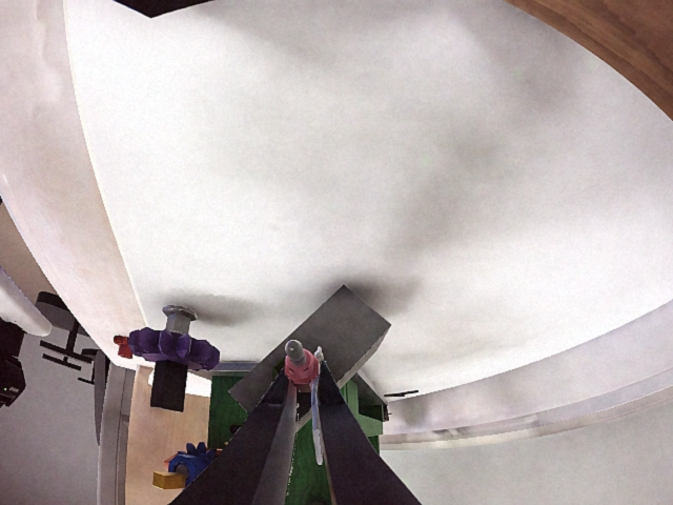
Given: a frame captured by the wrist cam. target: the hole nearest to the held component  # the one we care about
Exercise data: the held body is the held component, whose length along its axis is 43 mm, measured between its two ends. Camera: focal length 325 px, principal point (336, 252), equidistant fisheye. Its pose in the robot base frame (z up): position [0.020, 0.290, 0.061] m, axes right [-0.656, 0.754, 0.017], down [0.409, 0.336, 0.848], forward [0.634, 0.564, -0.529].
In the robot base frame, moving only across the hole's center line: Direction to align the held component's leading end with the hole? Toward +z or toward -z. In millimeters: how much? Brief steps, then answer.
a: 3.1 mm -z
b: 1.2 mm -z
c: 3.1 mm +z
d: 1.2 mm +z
Move to the right ≈ -7.0 mm, along [-0.63, 0.78, 0.02]
Move toward the bottom of the picture ≈ -3.0 mm, along [0.01, -0.01, 1.00]
z: -7.0 × 0.02 + -3.0 × 1.0 = -3.1 mm
So: a
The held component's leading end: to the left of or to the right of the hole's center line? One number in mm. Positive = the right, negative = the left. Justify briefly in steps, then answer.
Leading end at (306, 378), hole at (289, 374)
Gap along the axis ≈ 9.3 mm
Pushed straight in, it lands at (307, 382)
Its miss has a component of 18.7 px to the right
Scale that way ≈ 2.66 px/mm
Offset = 18.7 / 2.66 = 7.0 mm
So: 7.0
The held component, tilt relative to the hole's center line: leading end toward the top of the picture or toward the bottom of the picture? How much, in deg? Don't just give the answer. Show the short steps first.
Leading end at (306, 378)
30 mm back along its center line: (298, 358)
If it were straight, that would be at (300, 359)
The difference has a component of 0.6 px toward the top of the picture
At about 3.69 px/mm, that's 0.6 / 3.69 = 0.2 mm
Its rear end leans asin(0.2 / 30) = 0° that way
So: 0°
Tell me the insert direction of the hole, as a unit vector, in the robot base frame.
[0.78, 0.63, 0.00]
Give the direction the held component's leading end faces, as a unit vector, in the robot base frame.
[0.76, 0.65, 0.01]
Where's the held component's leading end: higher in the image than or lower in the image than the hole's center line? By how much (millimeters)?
Lower, 3.0 mm
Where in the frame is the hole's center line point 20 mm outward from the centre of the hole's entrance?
(283, 362)
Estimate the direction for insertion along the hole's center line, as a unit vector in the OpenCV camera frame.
[-0.03, 0.53, 0.85]
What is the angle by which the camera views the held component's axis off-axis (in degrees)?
11°
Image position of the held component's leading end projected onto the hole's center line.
(286, 369)
